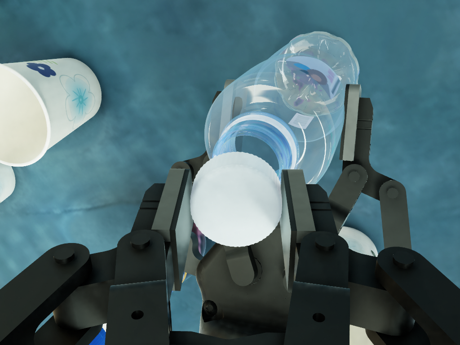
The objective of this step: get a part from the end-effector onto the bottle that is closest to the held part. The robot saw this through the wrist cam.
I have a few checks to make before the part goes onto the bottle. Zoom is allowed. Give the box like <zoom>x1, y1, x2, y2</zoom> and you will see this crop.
<zoom>180, 110, 330, 260</zoom>
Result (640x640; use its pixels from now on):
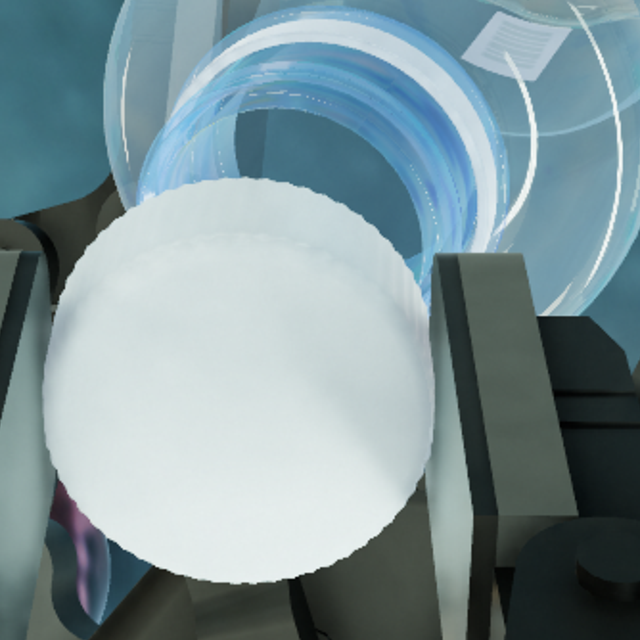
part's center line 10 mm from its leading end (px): (238, 409)

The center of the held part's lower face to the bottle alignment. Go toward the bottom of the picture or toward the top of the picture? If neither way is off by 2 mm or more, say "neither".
up

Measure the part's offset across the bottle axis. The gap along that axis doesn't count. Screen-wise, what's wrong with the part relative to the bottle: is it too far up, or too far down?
It's too far down on the screen.
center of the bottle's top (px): (285, 241)
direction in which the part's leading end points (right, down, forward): [0.04, -0.41, 0.91]
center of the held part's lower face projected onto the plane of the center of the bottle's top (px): (280, 299)
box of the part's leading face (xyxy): [52, 175, 432, 517]
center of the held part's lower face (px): (242, 352)
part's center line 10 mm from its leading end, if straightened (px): (205, 404)

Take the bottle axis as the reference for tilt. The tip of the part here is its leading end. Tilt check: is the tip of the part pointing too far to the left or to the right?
left

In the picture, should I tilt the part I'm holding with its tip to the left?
No
